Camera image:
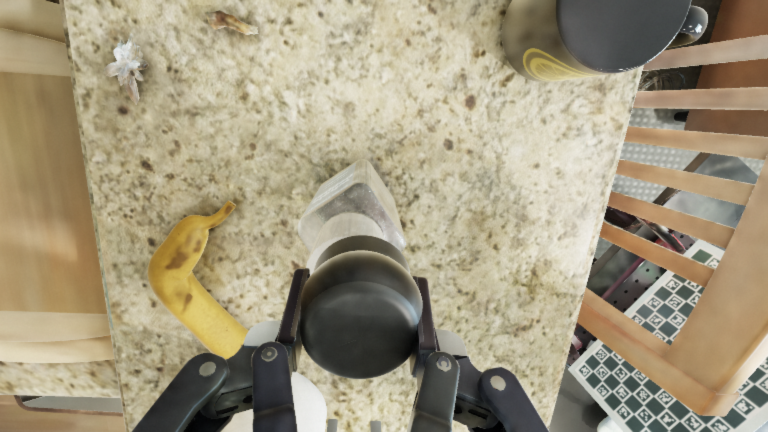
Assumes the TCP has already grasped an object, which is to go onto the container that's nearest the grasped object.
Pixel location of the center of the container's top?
(347,275)
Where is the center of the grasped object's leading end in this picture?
(362,278)
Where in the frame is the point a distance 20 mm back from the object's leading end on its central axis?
(361,302)
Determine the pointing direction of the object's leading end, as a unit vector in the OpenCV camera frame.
[-0.04, -0.37, 0.93]
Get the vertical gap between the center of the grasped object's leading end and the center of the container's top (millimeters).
2.8
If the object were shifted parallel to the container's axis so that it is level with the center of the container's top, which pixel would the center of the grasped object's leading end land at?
(362,276)
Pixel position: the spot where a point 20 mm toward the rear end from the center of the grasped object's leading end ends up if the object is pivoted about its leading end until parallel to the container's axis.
(361,299)
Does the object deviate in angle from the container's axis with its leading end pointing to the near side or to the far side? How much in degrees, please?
5° to the near side
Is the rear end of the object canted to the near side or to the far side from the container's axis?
Far side
